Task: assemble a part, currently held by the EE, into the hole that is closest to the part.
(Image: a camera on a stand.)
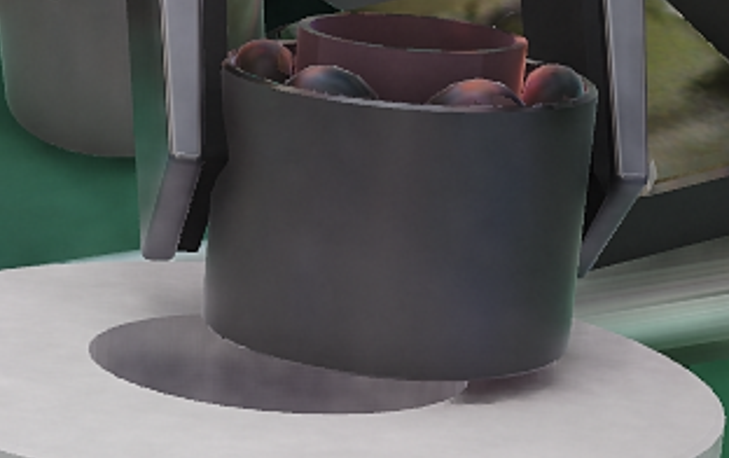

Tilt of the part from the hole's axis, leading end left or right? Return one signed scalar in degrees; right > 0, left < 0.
0
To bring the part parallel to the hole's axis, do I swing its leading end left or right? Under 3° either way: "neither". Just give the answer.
neither
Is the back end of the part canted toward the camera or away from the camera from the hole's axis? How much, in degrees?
Toward, 1°
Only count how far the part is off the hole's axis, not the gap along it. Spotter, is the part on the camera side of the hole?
No
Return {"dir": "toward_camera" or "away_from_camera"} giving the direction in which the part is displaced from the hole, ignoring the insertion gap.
{"dir": "away_from_camera"}
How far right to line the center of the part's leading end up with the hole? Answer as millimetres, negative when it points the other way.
-12.5
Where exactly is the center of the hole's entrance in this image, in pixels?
(277, 360)
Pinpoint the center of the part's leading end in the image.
(383, 329)
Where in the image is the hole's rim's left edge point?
(88, 344)
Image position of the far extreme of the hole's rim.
(285, 316)
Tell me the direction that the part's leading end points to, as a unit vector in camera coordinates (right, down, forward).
[-0.06, 0.96, 0.28]
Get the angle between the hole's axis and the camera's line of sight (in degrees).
75°
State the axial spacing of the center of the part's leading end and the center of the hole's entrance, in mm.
2.7 mm
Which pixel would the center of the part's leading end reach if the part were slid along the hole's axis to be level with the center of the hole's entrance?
(381, 351)
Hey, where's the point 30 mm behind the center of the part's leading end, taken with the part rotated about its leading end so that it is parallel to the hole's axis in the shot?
(406, 88)
